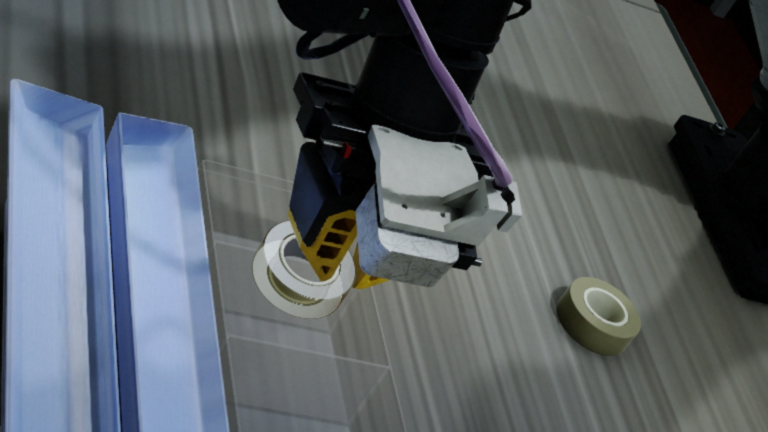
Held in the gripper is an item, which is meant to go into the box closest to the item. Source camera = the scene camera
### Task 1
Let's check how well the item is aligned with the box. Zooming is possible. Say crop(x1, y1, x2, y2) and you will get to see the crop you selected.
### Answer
crop(190, 72, 550, 432)
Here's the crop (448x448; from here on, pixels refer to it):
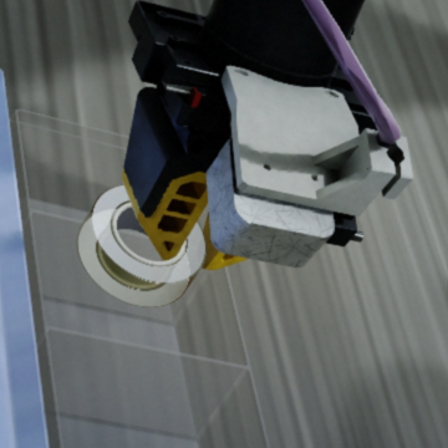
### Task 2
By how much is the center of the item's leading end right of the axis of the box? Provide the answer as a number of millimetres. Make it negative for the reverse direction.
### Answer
-8.8
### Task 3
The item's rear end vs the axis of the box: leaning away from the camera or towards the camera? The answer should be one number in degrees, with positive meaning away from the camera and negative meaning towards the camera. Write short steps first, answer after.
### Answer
Leading end at (134, 256)
10 mm back along its center line: (142, 243)
If it were straight, that would be at (143, 241)
The difference has a component of 2.1 px towards the camera
At about 1.4 px/mm, that's 2.1 / 1.4 = 1.5 mm
Its rear end leans asin(1.5 / 10) = 9° that way, so its leading end points away from the camera
=> -9
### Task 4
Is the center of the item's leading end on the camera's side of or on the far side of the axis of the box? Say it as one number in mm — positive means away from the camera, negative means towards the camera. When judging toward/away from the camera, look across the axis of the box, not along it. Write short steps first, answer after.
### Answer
Leading end at (134, 256), box at (139, 288)
Gap along the axis ≈ 7.5 mm
Pushed straight in, it lands at (127, 268)
Its miss has a component of 10.8 px away from the camera
Scale that way ≈ 1.43 px/mm
Offset = 10.8 / 1.43 = 7.6 mm
=> 7.6
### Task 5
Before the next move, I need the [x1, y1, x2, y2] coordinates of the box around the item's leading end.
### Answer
[76, 207, 191, 308]
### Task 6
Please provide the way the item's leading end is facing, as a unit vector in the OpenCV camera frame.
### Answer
[-0.41, 0.61, 0.67]
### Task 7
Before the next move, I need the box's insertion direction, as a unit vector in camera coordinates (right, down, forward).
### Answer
[-0.44, 0.70, 0.56]
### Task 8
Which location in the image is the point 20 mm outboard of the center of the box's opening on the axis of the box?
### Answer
(158, 256)
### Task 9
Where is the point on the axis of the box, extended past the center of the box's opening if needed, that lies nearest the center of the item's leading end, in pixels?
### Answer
(146, 276)
